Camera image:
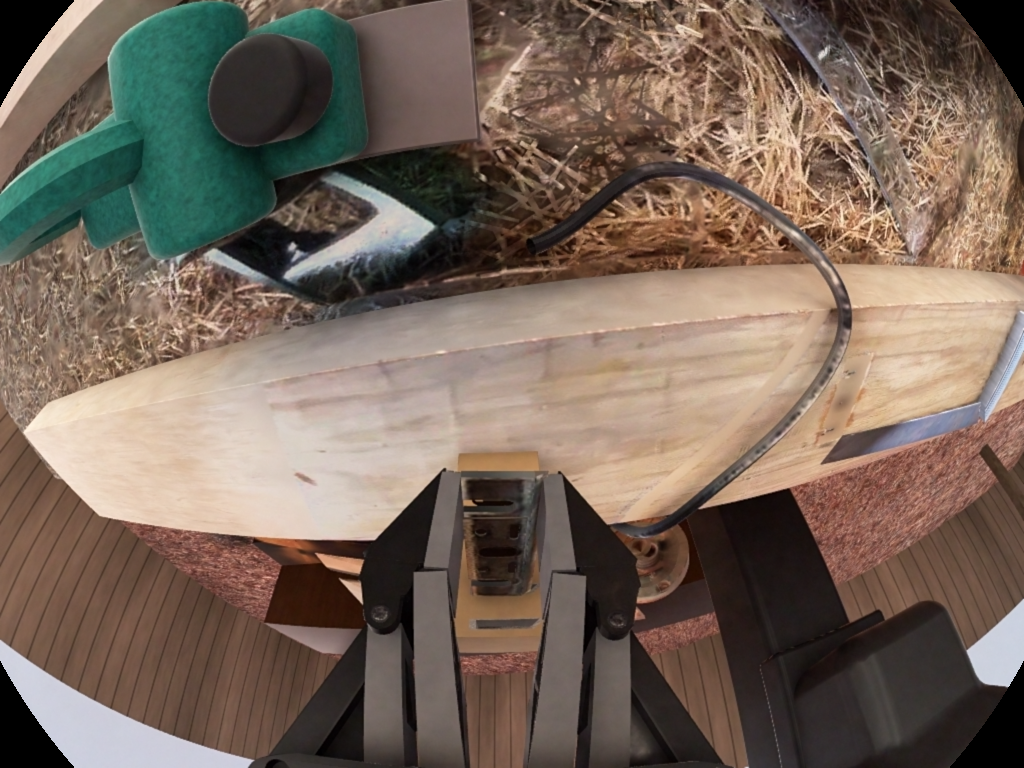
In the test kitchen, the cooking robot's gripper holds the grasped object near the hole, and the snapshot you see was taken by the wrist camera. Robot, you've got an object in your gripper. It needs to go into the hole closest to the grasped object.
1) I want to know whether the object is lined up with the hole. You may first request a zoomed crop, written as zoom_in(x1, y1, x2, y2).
zoom_in(380, 430, 590, 640)
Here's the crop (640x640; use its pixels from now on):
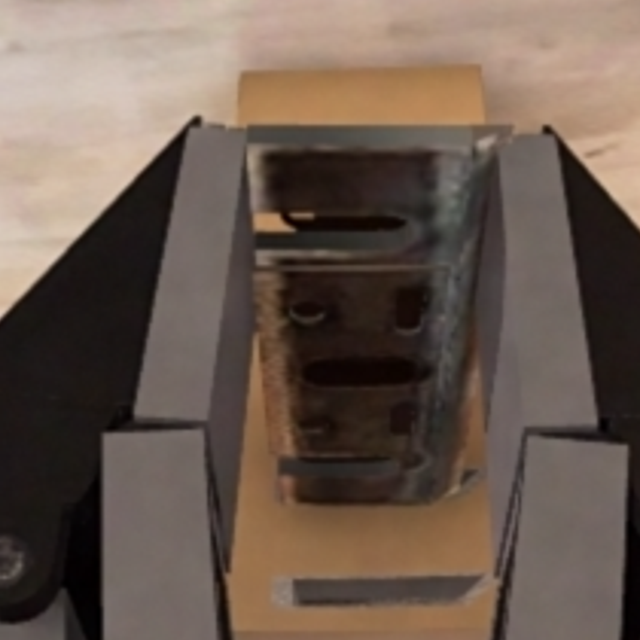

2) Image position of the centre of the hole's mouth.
(386, 485)

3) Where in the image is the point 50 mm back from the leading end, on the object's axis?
(376, 313)

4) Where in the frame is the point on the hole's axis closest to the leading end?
(386, 482)

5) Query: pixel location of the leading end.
(370, 499)

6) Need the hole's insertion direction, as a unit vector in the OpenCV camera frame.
[0.02, 0.79, 0.61]

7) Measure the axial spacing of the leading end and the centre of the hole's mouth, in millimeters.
1.3 mm

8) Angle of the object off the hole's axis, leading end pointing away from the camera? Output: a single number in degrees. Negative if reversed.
-3

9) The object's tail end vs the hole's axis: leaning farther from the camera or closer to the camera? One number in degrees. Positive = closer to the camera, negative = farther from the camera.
-3

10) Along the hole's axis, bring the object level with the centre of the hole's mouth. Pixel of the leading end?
(370, 502)

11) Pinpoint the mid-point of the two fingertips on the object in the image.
(369, 229)

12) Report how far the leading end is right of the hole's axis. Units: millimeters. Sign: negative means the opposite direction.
-2.6

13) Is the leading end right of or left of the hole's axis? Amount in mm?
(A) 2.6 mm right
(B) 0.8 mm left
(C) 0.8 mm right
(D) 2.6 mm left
D

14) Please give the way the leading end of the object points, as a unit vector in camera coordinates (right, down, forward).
[-0.03, 0.83, 0.56]

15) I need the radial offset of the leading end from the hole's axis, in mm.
3.7 mm
